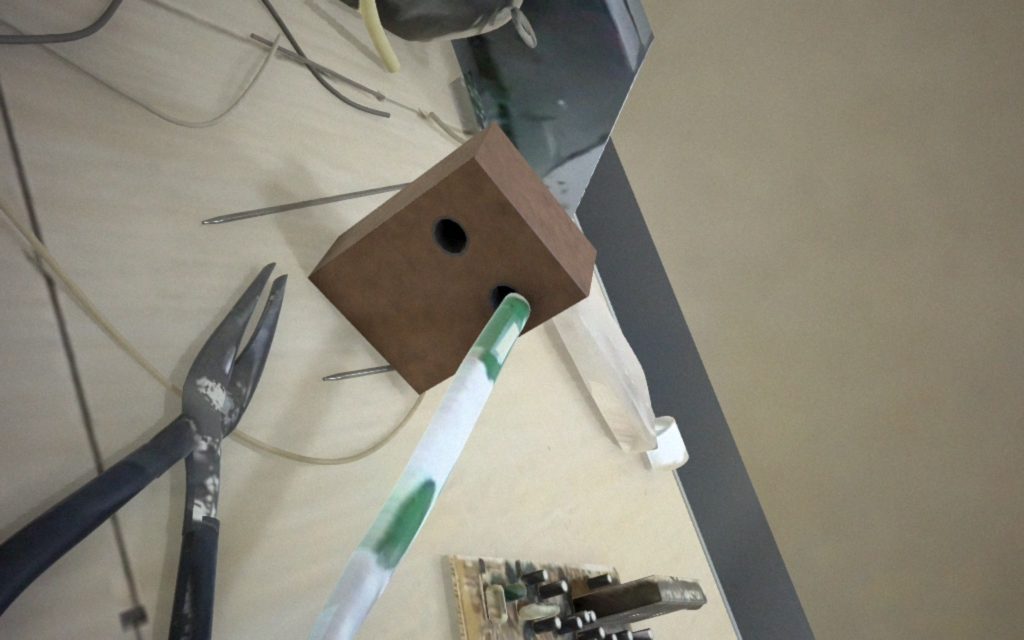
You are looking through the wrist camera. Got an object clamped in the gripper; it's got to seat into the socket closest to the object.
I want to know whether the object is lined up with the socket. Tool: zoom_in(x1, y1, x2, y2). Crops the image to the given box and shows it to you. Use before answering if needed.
zoom_in(450, 270, 570, 390)
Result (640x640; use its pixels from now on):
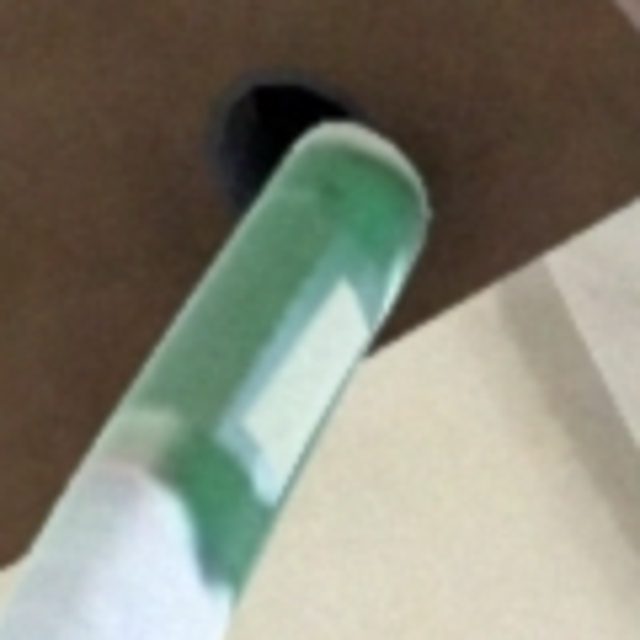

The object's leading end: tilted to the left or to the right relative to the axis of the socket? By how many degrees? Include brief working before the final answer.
Leading end at (361, 191)
30 mm back along its center line: (202, 471)
If it were straight, that would be at (281, 452)
The difference has a component of 69.7 px to the left
At about 16.85 px/mm, that's 69.7 / 16.85 = 4.1 mm
Its back end leans asin(4.1 / 30) = 8° that way, so its leading end points to the right
Answer: right, 8°

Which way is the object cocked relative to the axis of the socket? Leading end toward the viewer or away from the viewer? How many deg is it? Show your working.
Leading end at (361, 191)
30 mm back along its center line: (202, 471)
If it were straight, that would be at (281, 452)
The difference has a component of 46.4 px away from the viewer
At about 13.61 px/mm, that's 46.4 / 13.61 = 3.4 mm
Its back end leans asin(3.4 / 30) = 7° that way, so its leading end points toward the viewer
Answer: toward, 7°

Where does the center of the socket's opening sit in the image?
(300, 169)

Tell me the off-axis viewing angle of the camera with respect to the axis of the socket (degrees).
32°

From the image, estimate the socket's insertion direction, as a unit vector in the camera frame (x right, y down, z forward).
[0.16, -0.53, 0.83]

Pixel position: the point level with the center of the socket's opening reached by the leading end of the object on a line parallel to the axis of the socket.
(366, 175)

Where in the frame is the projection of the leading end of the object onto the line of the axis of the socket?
(295, 185)
